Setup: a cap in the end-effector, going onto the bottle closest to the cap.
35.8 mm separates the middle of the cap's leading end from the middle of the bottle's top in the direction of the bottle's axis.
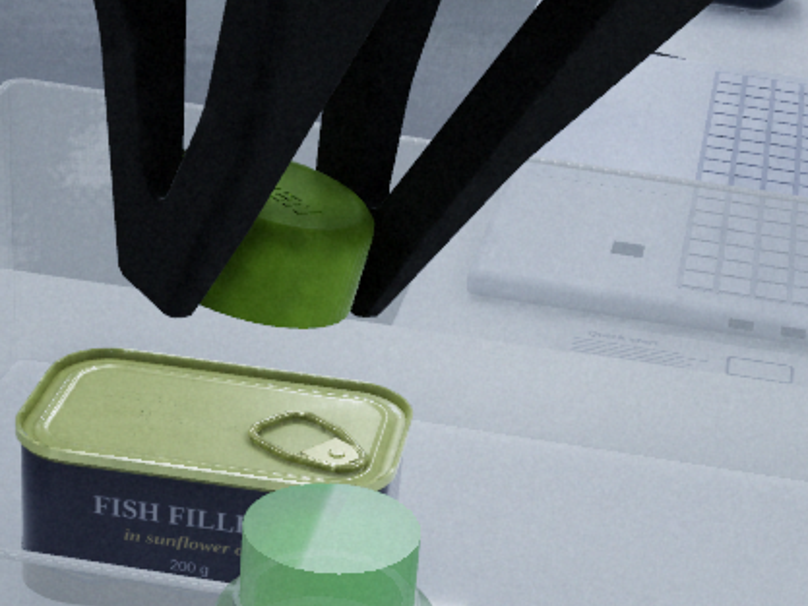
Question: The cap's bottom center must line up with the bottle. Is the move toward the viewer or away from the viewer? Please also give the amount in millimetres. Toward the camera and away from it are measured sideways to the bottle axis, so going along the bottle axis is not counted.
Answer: toward, 5.8 mm

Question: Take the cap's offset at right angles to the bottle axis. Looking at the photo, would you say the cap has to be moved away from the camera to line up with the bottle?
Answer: No

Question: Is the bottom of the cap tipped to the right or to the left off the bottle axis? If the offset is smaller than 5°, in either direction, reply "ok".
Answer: left

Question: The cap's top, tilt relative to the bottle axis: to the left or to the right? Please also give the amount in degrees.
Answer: right, 13°

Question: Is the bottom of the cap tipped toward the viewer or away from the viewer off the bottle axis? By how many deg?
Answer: toward, 2°

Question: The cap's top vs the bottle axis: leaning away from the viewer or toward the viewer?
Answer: away

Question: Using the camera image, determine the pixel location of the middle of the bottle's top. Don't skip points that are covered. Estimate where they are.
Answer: [332, 526]

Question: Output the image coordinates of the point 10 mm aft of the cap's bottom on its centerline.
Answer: [265, 212]

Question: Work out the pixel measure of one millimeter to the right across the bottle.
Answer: 7.0

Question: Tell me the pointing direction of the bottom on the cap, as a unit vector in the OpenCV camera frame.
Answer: [-0.33, 0.87, 0.36]

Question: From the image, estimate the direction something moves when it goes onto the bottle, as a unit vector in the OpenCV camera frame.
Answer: [-0.12, 0.89, 0.43]

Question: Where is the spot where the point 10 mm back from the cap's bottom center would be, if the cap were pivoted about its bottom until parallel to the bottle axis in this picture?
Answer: [249, 210]

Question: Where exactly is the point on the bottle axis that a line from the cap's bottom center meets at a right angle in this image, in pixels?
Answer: [350, 301]

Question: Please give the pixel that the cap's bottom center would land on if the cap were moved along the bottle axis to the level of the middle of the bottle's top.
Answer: [233, 500]
